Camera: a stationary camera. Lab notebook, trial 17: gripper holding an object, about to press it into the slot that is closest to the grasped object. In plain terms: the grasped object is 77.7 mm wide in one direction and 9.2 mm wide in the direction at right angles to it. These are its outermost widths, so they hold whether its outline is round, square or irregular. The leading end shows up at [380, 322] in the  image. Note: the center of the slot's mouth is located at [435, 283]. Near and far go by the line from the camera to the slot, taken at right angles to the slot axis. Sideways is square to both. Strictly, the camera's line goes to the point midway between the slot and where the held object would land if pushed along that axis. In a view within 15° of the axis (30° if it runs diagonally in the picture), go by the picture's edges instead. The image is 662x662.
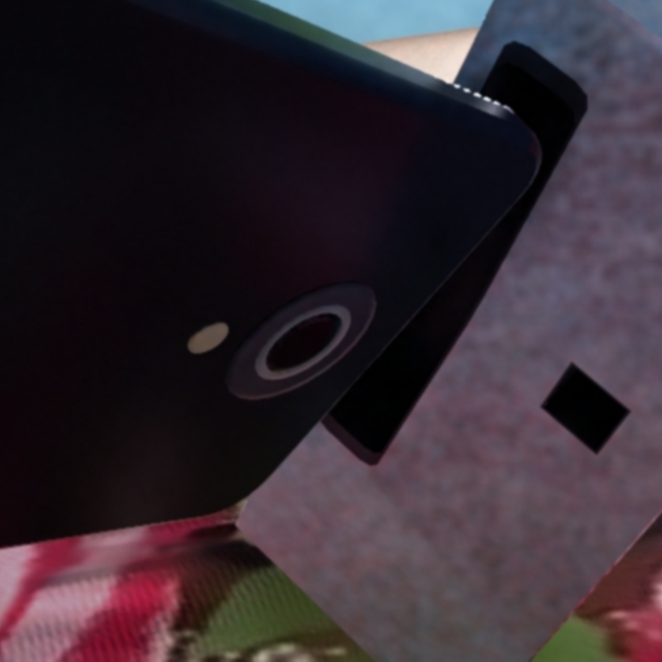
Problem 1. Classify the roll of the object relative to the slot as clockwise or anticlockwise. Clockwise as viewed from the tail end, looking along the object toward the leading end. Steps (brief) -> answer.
Across its leading end, its midline runs from [245, 475] to [529, 155]
Matched to the slot, that would run from [250, 483] to [522, 148]
So it's rolled about 3° clockwise
Answer: clockwise

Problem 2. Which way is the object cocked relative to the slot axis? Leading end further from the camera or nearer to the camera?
further

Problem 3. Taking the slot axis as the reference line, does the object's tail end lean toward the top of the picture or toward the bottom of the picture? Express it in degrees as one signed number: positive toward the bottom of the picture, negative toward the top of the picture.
-23

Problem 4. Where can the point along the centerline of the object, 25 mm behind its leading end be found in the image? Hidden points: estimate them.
[266, 314]

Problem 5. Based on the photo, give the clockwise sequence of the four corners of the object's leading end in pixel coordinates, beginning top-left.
[512, 137], [546, 174], [257, 496], [233, 455]

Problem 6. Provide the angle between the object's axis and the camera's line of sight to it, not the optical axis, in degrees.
36

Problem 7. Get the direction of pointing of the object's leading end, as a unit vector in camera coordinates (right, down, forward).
[0.49, 0.19, 0.85]

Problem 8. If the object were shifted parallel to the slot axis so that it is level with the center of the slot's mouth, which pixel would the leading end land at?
[435, 281]

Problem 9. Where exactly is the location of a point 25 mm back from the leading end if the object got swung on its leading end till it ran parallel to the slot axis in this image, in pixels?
[266, 409]
